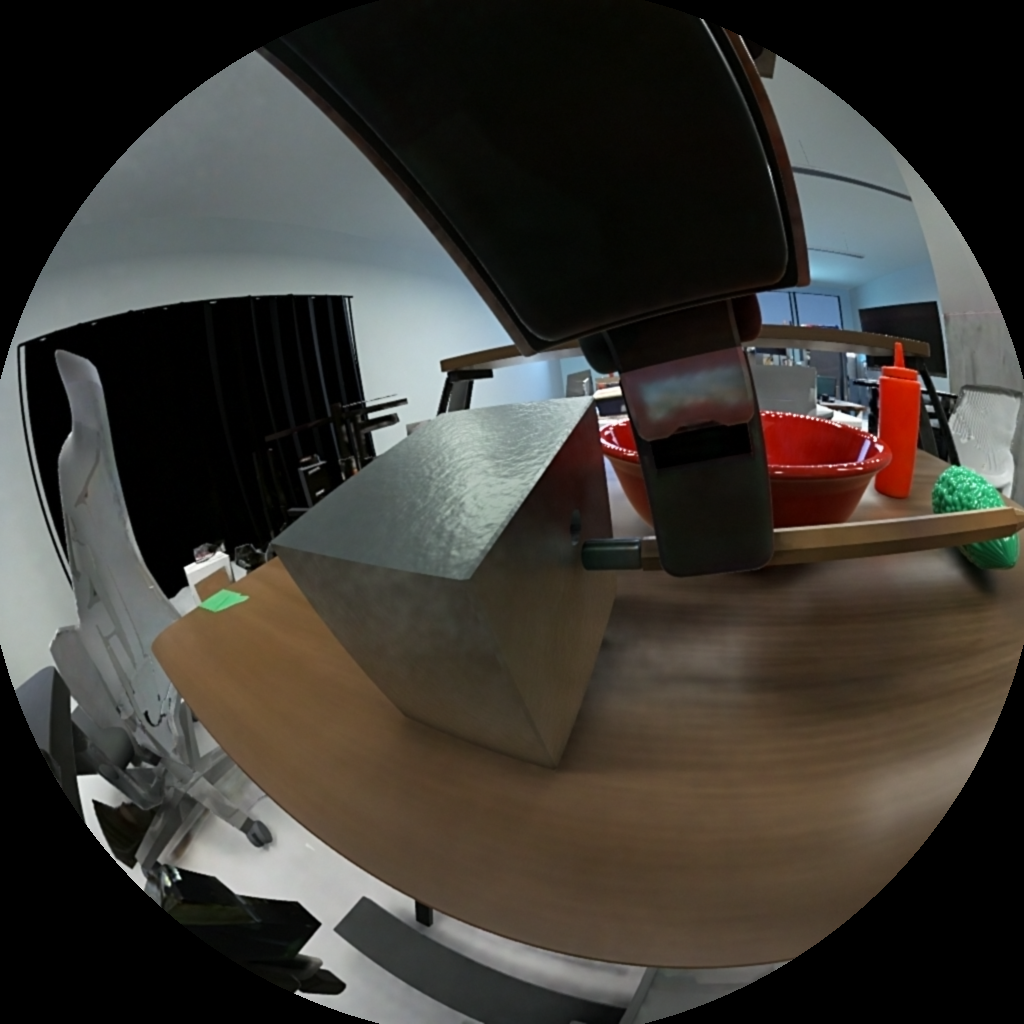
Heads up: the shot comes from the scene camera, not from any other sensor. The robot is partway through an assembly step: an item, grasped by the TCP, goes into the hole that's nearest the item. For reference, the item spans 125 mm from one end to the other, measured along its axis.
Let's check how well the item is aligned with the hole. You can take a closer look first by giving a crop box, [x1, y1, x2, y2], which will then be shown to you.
[530, 450, 690, 610]
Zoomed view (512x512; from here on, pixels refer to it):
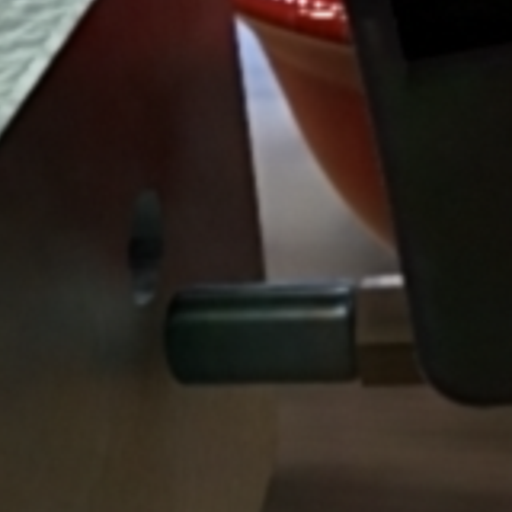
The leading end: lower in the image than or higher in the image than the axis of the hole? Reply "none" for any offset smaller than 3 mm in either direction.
Lower
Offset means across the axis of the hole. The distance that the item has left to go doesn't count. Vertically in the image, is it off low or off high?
Low
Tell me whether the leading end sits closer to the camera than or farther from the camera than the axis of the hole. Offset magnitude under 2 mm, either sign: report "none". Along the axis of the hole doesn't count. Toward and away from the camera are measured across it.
Farther
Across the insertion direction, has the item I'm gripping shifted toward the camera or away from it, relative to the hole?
It has shifted away from the camera.
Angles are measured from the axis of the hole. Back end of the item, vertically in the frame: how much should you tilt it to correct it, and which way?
5°, down
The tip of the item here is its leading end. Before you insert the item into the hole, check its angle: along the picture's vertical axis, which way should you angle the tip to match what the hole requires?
Up
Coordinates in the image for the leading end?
(175, 337)
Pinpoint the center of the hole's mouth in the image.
(146, 246)
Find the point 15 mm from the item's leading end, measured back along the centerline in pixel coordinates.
(394, 330)
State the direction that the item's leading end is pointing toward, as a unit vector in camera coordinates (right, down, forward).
[-0.87, 0.07, 0.49]
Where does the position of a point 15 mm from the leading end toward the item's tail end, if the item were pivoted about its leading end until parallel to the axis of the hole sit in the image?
(394, 350)
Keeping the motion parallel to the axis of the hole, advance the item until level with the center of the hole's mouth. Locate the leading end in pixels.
(157, 335)
